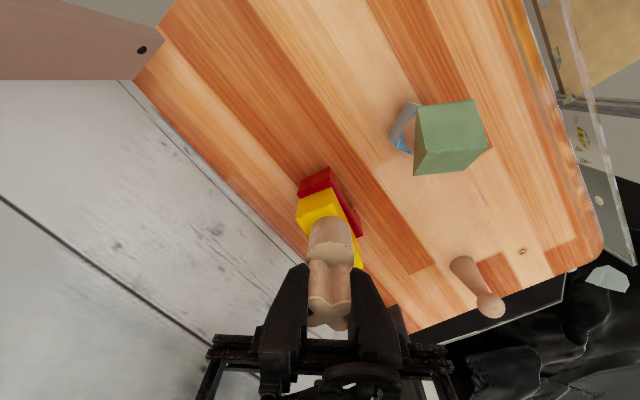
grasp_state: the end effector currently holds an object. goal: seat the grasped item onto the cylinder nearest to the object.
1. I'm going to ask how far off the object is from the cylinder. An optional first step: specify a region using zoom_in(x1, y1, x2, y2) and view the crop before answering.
zoom_in(260, 210, 390, 340)
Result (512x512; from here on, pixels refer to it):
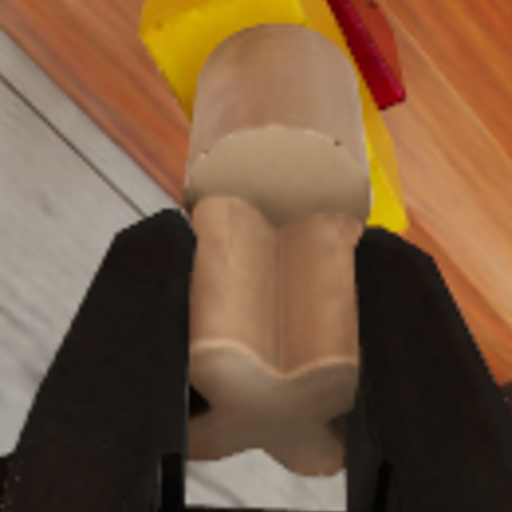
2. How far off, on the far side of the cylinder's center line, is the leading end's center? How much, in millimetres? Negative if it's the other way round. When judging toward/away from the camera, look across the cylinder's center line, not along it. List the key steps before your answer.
Leading end at [267, 264], cylinder at [277, 203]
Gap along the axis ≈ 1.5 mm
Pushed straight on, it lands at [267, 257]
Its miss has a component of 53.7 px away from the camera
Scale that way ≈ 5.05 px/mm
Offset = 53.7 / 5.05 = 10.6 mm
Final answer: 10.6
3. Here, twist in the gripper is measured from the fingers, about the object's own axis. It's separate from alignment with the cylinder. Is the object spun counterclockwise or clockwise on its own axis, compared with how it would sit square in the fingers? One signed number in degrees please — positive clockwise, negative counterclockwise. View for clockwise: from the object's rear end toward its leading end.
8
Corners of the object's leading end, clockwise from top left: [196, 190], [370, 215], [330, 330], [171, 308]
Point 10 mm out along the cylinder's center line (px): [277, 251]
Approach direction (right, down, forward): [0.04, -0.45, 0.89]
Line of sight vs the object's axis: 49°
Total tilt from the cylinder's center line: 5°
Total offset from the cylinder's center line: 10.8 mm
